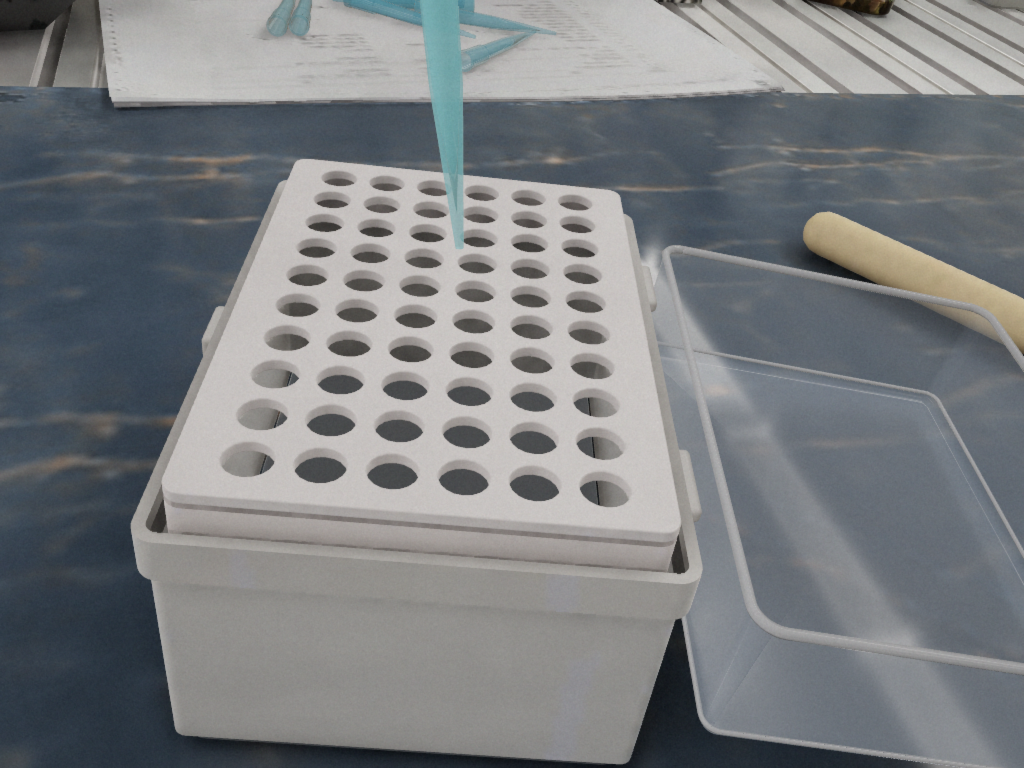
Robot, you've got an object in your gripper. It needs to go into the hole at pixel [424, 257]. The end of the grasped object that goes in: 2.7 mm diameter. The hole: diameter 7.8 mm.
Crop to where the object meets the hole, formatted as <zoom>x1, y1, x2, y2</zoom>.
<zoom>320, 80, 590, 350</zoom>
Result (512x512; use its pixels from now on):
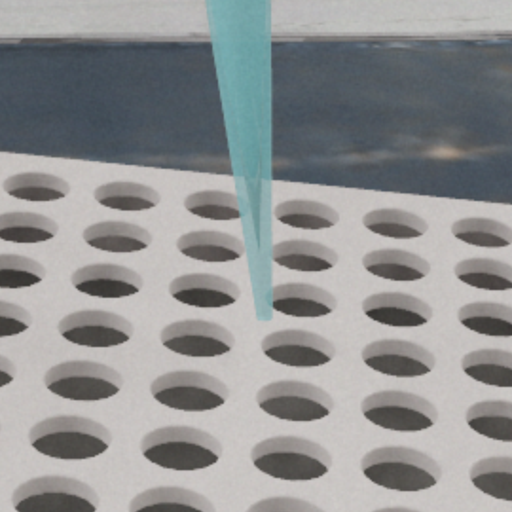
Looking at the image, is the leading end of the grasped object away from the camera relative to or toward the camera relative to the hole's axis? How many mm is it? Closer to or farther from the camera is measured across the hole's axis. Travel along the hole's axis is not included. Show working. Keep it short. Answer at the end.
Leading end at (264, 318), hole at (197, 337)
Gap along the axis ≈ 4.1 mm
Pushed straight in, it lands at (261, 353)
Its miss has a component of 10.9 px toward the camera
Scale that way ≈ 4.84 px/mm
Offset = 10.9 / 4.84 = 2.3 mm
Final answer: toward, 2.3 mm
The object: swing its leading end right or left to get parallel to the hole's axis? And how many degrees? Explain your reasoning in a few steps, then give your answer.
Leading end at (264, 318)
30 mm back along its center line: (239, 20)
If it were straight, that would be at (290, 36)
The difference has a component of 51.1 px left
At about 10.65 px/mm, that's 51.1 / 10.65 = 4.8 mm
Its rear end leans asin(4.8 / 30) = 9° that way, so its leading end points right
Final answer: left, 9°
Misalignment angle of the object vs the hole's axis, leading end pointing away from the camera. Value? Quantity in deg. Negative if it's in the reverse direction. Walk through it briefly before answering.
If it were straight, the object would be seen about 61° from end-on
It's seen about 70° from end-on
Its rear end leans 70 - 61 = 9° away from the camera, so its leading end points toward the camera
Final answer: -9
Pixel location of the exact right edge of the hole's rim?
(234, 340)
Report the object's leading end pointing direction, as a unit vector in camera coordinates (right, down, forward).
[0.05, 0.88, 0.46]
